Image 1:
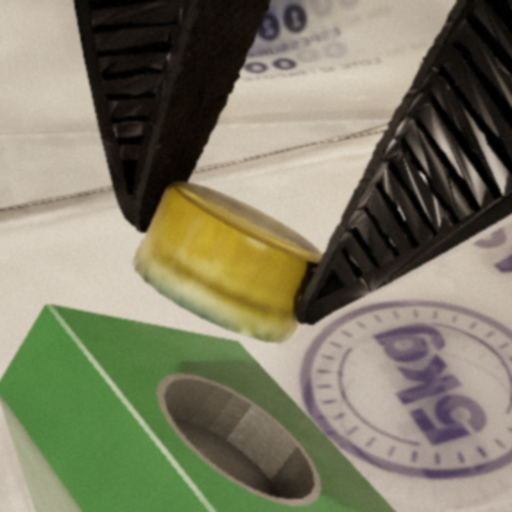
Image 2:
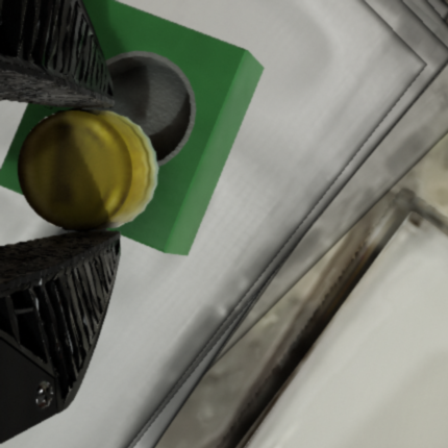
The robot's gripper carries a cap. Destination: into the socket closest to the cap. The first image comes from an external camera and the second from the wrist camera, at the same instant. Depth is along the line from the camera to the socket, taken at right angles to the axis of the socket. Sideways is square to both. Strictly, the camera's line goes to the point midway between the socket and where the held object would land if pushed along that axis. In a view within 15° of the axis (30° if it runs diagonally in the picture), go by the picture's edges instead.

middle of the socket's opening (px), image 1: [241, 436]
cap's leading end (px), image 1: [214, 298]
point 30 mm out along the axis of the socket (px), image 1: [351, 288]
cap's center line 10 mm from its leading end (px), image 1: [241, 241]
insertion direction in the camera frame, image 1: [-0.57, 0.75, 0.34]
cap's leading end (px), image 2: [100, 169]
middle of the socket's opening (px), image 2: [135, 111]
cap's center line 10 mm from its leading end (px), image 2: [81, 170]
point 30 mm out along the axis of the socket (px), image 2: [82, 82]
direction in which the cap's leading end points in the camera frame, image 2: [0.08, -0.07, 0.99]
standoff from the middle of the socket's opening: 14.6 mm
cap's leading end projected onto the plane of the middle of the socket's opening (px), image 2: [125, 178]
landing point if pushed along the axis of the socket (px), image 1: [167, 367]
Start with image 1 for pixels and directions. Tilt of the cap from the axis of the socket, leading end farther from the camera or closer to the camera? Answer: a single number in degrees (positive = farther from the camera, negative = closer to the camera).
-2
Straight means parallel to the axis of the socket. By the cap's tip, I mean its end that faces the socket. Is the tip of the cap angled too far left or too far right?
Too far right
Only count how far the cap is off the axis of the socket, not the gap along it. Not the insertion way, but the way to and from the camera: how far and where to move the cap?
5.7 mm closer to the camera
